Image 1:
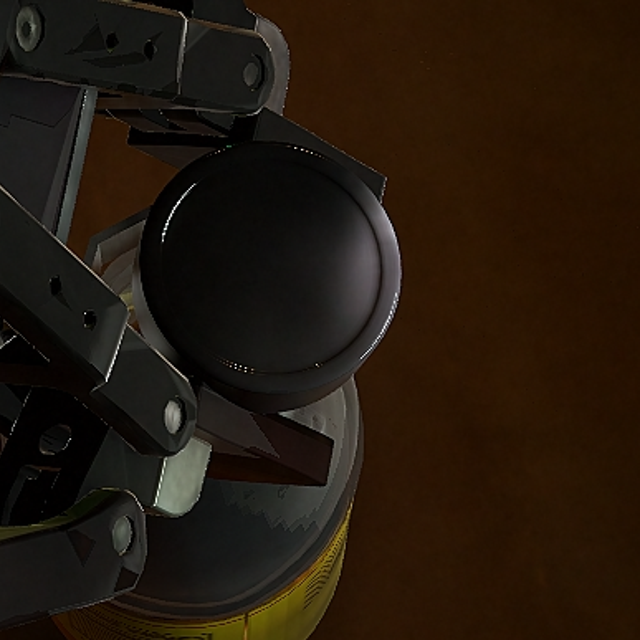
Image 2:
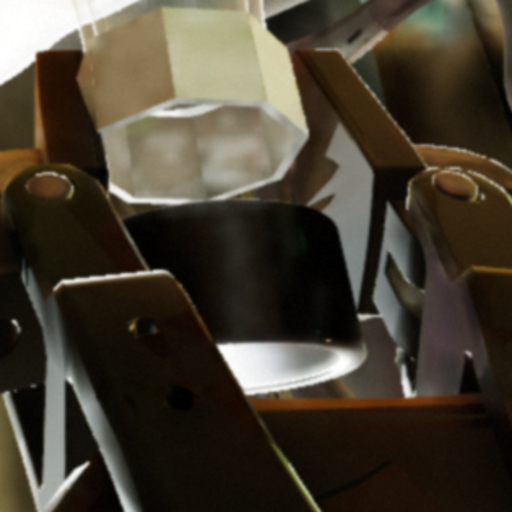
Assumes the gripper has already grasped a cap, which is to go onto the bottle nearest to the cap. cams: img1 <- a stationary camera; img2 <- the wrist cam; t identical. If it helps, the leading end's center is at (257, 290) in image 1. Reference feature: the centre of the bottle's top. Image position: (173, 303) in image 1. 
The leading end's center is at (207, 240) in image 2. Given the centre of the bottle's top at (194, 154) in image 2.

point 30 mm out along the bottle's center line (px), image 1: (168, 255)
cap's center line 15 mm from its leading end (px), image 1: (270, 269)
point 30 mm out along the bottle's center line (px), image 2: (233, 390)
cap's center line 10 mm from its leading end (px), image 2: (217, 315)
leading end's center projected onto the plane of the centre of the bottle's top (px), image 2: (199, 194)
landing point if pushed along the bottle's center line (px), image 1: (257, 300)

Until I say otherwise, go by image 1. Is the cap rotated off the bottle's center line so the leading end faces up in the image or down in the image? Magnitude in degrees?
up, 1 degree

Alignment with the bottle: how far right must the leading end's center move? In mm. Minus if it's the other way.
-11.8

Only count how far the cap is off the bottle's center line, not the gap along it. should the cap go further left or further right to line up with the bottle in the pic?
further left

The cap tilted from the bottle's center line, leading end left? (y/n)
yes

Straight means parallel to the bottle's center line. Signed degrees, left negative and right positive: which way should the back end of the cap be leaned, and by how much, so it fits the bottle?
-7°
